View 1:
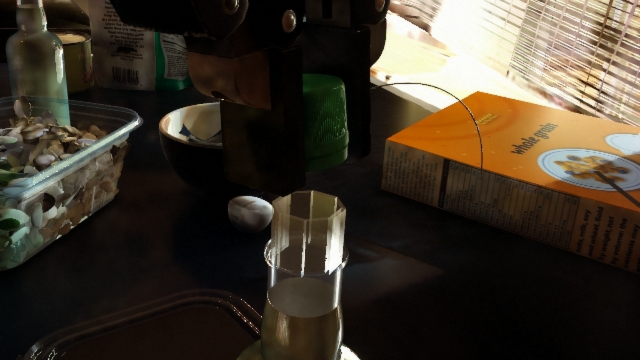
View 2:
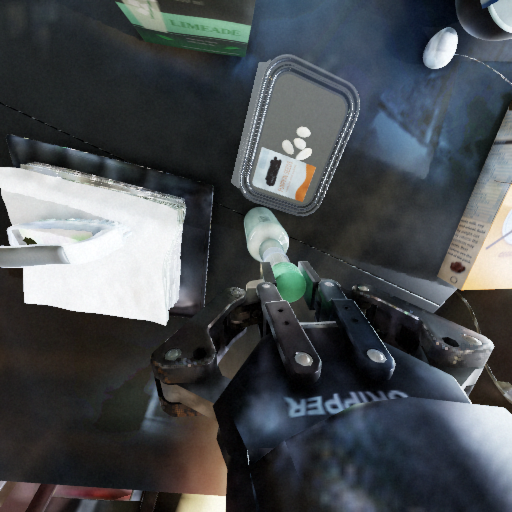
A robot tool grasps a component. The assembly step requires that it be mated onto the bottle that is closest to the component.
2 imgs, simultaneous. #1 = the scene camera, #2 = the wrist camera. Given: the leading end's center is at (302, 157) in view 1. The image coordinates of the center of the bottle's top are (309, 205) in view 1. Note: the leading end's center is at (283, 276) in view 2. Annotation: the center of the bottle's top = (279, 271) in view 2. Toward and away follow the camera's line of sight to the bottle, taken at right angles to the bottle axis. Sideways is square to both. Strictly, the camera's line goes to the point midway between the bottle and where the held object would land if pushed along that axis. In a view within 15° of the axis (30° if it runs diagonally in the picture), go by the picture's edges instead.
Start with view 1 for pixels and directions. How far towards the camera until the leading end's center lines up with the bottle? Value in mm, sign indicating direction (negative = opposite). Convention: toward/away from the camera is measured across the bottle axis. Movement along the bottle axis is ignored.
2

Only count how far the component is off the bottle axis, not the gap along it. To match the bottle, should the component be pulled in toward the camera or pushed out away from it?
Pulled in

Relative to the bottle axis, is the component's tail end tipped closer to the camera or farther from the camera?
Farther

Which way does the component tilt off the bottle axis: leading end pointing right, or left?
Right

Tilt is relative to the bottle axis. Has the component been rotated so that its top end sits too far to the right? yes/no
no
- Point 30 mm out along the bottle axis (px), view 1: (314, 101)
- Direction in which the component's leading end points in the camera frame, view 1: [0.07, 0.93, 0.35]
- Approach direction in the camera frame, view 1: [-0.06, 0.92, 0.39]
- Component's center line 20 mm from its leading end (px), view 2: (289, 287)
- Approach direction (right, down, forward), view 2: [-0.10, -0.42, 0.90]
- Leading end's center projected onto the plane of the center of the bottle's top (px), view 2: (280, 268)
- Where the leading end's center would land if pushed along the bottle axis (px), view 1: (300, 200)

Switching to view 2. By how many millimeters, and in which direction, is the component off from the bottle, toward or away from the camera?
3 mm toward the camera

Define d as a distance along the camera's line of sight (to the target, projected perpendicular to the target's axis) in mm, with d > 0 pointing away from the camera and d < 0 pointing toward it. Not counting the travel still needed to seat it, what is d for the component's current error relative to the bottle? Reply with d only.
-3
